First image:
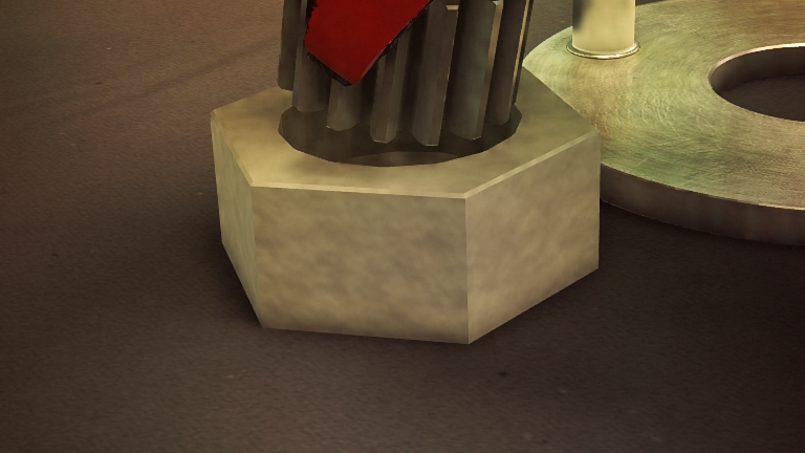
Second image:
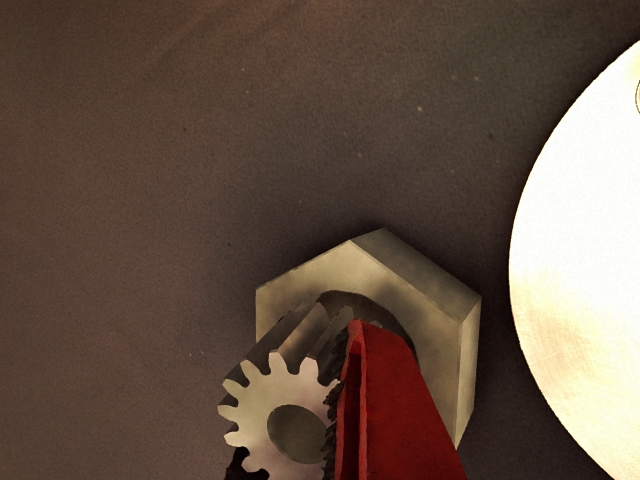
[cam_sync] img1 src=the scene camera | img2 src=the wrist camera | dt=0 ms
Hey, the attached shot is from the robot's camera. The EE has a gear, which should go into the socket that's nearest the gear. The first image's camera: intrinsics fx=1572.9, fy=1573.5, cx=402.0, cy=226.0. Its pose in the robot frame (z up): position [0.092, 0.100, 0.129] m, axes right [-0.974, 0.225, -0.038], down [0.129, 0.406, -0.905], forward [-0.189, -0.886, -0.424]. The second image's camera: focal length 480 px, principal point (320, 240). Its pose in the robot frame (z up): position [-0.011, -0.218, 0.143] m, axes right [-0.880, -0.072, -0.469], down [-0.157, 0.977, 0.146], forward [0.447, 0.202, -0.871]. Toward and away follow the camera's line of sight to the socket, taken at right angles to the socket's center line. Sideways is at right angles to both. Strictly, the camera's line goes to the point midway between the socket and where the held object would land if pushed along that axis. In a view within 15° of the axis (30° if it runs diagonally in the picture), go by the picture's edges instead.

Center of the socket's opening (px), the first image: (399, 119)
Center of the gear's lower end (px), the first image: (396, 88)
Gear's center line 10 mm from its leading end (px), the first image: (403, 37)
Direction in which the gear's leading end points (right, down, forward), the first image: [-0.12, 0.85, 0.52]
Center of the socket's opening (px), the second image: (345, 365)
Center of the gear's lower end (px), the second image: (335, 373)
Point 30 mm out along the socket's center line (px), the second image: (289, 415)
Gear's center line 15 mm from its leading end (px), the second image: (315, 406)
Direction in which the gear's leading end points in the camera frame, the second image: [0.36, -0.30, 0.88]
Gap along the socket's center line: 5.8 mm
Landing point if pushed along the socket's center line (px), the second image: (344, 365)
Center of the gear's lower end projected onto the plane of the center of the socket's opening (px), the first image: (397, 119)
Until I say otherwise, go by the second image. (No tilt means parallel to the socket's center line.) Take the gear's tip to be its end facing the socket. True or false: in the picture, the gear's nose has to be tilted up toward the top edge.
False
